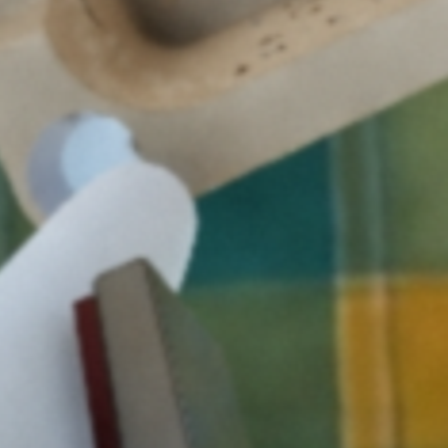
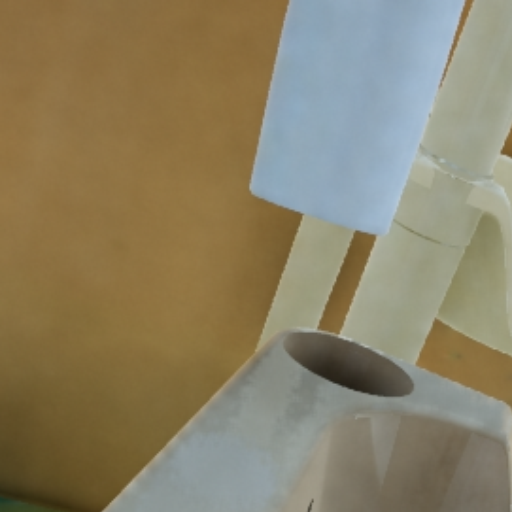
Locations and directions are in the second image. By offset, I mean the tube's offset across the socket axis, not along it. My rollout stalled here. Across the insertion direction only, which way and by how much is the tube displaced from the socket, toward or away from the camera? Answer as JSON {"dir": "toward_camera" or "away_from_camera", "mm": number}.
{"dir": "toward_camera", "mm": 4.5}
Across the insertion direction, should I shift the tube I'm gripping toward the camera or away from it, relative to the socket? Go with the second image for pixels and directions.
I should shift it away from the camera.
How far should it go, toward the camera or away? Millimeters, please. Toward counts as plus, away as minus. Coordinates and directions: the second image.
-4.5 mm
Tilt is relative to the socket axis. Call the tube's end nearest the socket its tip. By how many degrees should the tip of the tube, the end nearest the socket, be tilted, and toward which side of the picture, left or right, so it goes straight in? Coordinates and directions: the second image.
5° to the left
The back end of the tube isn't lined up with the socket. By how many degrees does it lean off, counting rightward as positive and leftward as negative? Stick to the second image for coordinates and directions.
-5°
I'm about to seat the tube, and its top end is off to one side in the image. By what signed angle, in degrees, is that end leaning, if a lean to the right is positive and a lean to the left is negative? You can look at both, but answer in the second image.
-5°
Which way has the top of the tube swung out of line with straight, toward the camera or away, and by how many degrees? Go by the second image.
Away from the camera, 10°
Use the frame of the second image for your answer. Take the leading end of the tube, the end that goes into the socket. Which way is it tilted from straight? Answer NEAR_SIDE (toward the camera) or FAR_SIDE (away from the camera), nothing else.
NEAR_SIDE
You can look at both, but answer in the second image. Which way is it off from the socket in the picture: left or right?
Left
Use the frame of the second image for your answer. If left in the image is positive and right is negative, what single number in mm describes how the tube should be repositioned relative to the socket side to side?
-9.1 mm
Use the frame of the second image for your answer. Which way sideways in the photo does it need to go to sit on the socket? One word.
right
